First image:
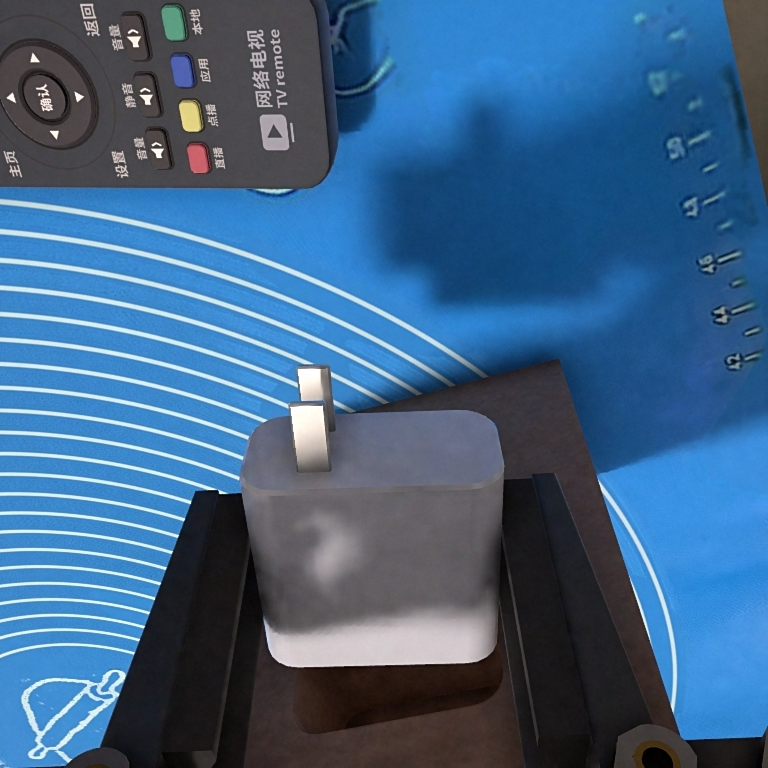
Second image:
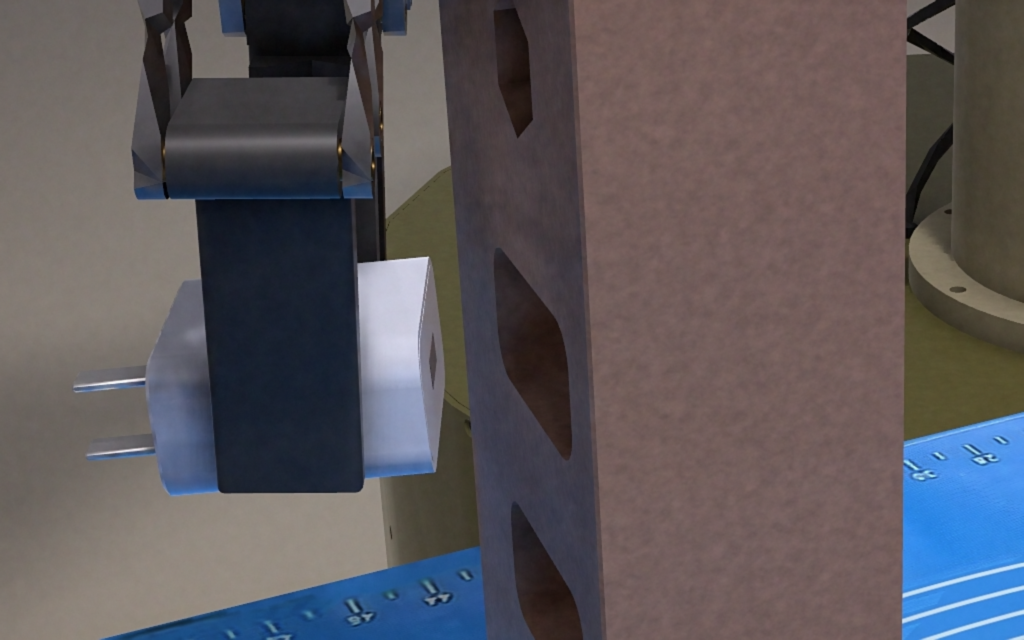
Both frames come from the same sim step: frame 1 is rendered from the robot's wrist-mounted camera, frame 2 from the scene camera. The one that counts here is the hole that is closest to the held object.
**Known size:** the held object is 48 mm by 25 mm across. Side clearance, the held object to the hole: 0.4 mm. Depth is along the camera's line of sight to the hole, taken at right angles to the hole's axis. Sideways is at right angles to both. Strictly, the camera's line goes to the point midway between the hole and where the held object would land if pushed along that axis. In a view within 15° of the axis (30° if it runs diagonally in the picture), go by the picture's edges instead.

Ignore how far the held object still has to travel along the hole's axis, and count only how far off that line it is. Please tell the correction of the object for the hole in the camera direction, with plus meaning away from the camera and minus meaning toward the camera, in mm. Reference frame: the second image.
-2.4 mm
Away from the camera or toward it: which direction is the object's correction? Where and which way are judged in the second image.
Toward the camera.
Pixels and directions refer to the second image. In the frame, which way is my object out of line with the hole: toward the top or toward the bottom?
top
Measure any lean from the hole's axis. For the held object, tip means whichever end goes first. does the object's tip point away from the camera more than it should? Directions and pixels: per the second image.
no
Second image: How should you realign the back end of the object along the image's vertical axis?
Tilt it down
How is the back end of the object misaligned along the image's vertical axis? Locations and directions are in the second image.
Tilted up
